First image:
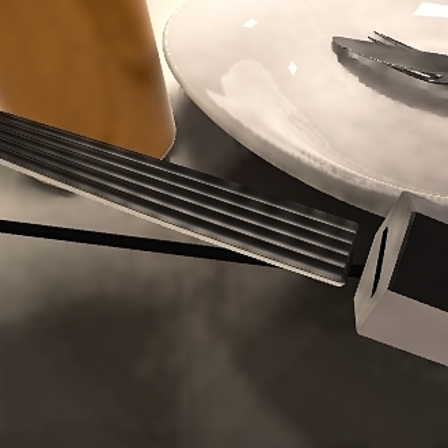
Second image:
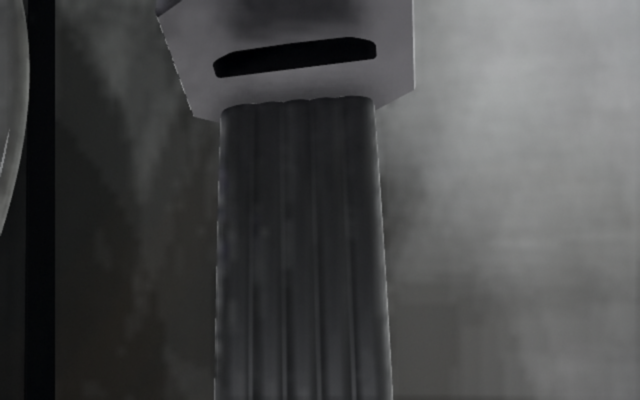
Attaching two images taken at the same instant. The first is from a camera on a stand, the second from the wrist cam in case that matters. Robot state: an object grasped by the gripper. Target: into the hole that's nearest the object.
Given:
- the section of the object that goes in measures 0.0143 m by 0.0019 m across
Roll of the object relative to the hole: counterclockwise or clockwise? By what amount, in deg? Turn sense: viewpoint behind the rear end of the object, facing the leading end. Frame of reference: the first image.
2 degrees clockwise
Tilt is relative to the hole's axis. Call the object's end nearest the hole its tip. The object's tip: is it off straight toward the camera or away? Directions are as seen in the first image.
Toward, by 6°.
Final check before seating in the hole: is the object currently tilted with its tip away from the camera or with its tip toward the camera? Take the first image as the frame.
It is tilted with its tip 6° toward the camera.
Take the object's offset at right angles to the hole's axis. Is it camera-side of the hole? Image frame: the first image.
No.
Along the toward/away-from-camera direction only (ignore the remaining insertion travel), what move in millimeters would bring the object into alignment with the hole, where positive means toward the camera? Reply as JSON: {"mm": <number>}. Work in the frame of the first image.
{"mm": 1.2}
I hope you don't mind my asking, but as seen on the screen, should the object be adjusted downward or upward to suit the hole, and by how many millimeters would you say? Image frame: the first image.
Upward, 1.0 mm
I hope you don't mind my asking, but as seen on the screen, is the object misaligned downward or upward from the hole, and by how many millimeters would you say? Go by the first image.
Downward, 1.0 mm
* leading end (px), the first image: (354, 254)
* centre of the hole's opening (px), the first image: (380, 258)
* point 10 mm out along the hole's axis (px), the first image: (327, 238)
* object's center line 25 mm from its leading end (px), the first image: (216, 208)
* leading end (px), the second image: (297, 100)
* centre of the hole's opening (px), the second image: (293, 56)
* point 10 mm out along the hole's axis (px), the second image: (298, 135)
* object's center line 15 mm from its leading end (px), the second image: (300, 244)
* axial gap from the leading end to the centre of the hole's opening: 4.4 mm
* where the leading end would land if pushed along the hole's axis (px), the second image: (295, 67)
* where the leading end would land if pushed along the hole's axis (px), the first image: (377, 263)
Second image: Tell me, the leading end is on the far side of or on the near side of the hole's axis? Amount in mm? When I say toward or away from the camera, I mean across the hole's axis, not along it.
1.5 mm to the far side
